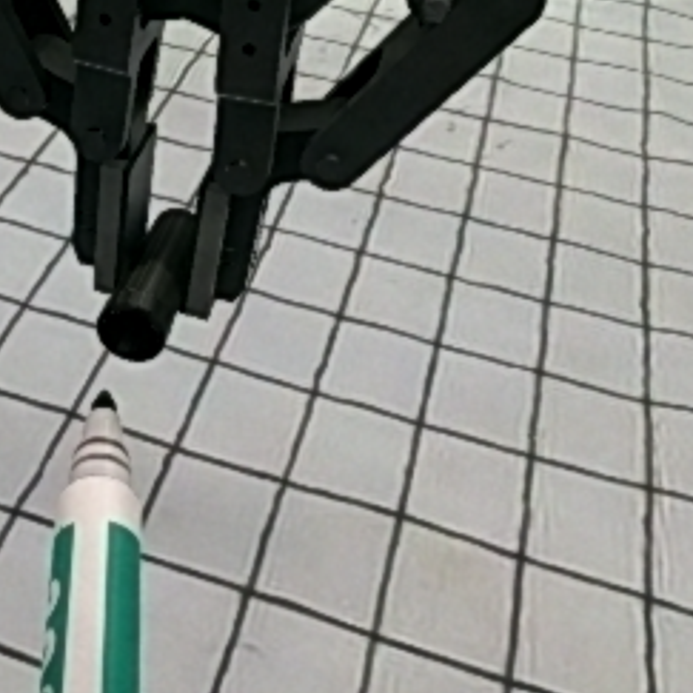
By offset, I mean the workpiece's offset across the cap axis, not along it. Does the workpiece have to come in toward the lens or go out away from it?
in
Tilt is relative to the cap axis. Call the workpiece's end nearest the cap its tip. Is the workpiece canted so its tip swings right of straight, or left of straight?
Left
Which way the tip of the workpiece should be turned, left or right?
It should be turned to the right.
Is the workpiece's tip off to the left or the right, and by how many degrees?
The left, 16°
